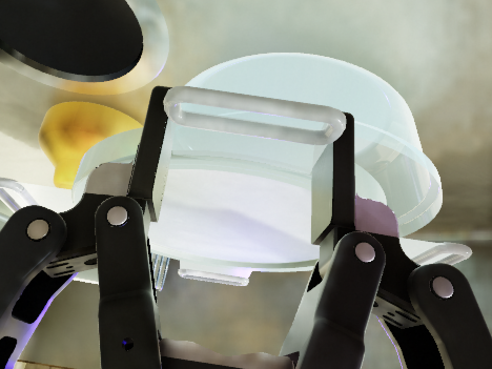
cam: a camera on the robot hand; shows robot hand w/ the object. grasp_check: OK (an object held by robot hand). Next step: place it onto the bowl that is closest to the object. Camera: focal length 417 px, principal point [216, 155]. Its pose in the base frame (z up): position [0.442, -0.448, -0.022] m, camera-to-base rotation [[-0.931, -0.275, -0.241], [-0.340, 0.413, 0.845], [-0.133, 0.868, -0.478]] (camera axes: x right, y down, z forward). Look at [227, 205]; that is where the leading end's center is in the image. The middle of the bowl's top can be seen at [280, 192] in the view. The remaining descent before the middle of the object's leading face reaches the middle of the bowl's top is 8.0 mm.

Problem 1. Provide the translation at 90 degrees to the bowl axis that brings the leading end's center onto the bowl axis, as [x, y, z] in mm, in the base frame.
[-22.2, -14.7, 0.0]
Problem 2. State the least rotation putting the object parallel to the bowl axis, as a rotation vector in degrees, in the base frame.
[0, 0, 0]
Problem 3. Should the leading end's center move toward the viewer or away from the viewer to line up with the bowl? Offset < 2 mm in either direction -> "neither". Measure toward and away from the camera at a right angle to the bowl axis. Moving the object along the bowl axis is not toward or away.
toward
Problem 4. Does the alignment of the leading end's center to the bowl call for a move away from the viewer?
no
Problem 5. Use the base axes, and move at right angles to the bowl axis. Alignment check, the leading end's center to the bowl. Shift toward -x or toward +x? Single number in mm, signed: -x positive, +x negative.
+22
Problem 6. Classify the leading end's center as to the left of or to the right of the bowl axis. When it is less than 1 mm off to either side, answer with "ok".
left
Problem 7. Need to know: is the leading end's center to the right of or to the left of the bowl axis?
left
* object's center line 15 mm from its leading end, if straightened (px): [224, 233]
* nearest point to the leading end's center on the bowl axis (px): [279, 207]
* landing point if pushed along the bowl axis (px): [229, 191]
